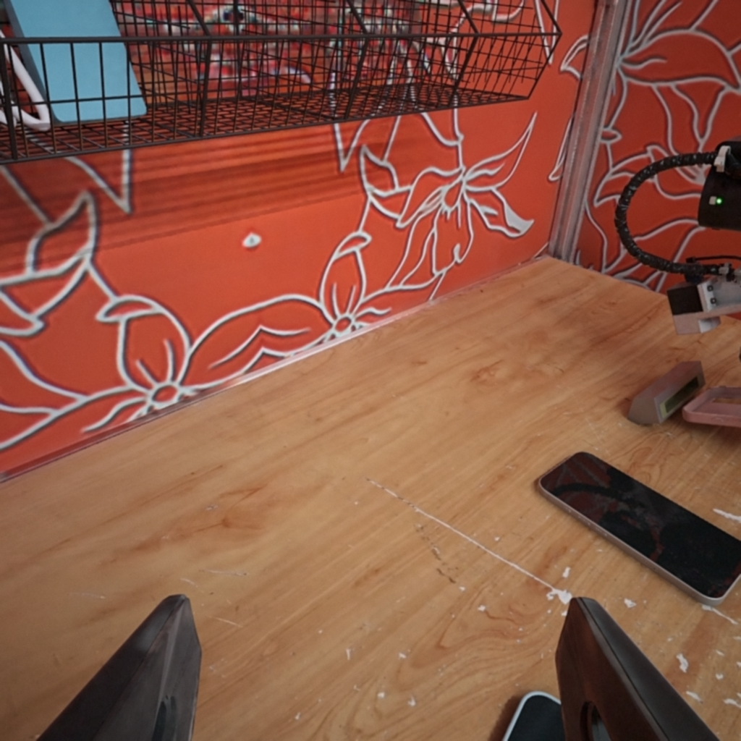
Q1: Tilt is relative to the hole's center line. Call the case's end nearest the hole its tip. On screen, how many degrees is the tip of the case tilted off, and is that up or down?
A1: 5.5°, up
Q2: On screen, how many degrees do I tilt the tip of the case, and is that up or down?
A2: 5.5°, down
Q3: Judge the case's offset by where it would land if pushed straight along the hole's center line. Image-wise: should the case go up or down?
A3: Up
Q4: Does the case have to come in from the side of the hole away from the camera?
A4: Yes
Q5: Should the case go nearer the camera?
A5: Yes
